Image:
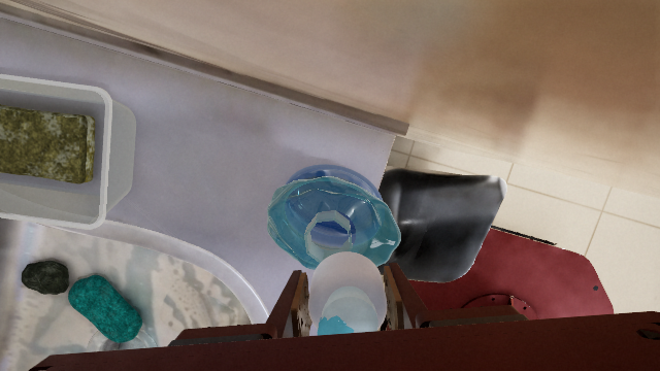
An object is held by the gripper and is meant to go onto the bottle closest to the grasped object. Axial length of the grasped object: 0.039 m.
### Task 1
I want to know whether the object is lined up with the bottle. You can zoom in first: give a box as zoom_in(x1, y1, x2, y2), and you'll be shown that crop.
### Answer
zoom_in(240, 160, 430, 350)
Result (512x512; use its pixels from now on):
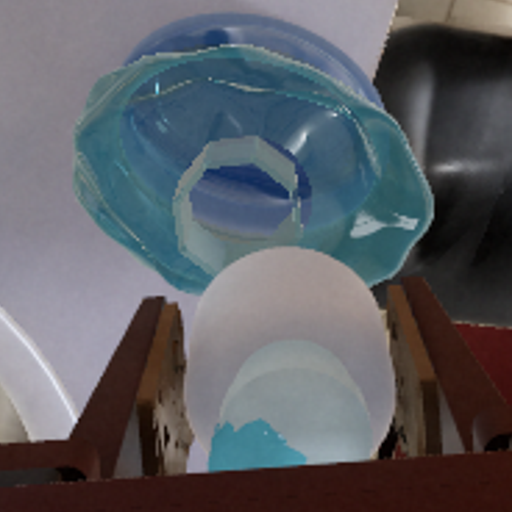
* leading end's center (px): (287, 338)
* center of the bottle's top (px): (237, 219)
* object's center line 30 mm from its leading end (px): (290, 426)
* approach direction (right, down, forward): [0.03, -0.14, 0.99]
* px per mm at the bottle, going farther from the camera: 5.1
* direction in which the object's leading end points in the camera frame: [0.02, -0.17, 0.99]
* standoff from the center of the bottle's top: 35 mm
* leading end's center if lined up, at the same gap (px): (230, 277)
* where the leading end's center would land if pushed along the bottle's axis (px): (285, 271)
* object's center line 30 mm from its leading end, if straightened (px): (289, 420)

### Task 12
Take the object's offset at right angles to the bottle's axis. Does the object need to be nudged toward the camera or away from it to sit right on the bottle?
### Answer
Toward it
